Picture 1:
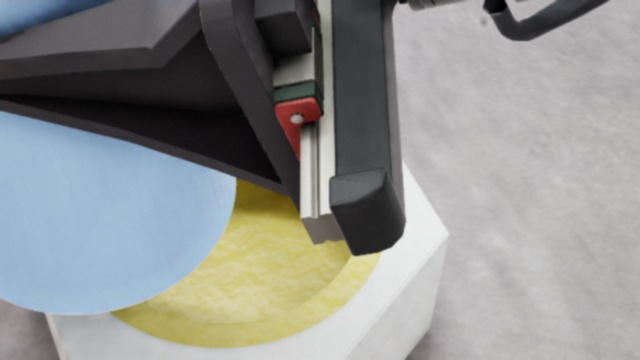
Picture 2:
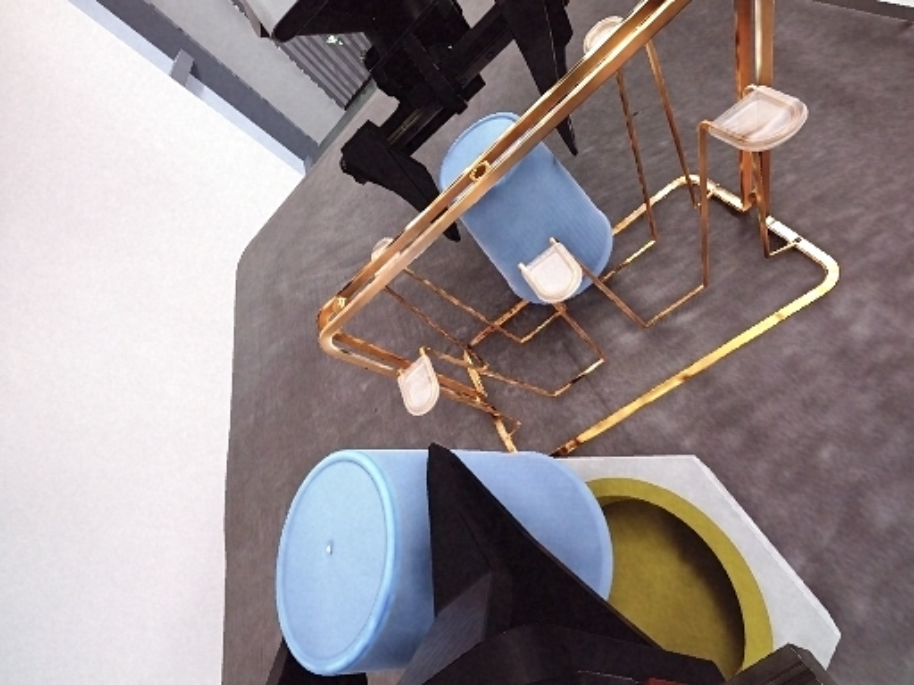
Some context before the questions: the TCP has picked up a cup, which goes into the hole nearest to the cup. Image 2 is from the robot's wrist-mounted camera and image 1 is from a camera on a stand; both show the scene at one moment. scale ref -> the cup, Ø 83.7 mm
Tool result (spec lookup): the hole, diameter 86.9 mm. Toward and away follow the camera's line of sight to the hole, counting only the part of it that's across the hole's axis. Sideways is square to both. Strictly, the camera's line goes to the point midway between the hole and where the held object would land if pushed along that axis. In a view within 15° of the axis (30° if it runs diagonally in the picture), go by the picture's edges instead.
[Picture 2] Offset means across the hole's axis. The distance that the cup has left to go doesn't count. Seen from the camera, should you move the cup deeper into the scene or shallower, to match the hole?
Shallower
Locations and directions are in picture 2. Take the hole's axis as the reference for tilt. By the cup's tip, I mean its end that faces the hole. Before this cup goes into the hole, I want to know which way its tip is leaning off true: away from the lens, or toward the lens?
Toward the lens
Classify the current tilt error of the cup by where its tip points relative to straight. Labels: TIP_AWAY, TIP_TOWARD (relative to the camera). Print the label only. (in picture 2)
TIP_TOWARD
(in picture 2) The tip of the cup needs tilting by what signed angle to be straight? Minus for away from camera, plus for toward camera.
-3.3°
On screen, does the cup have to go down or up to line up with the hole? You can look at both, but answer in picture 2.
Down
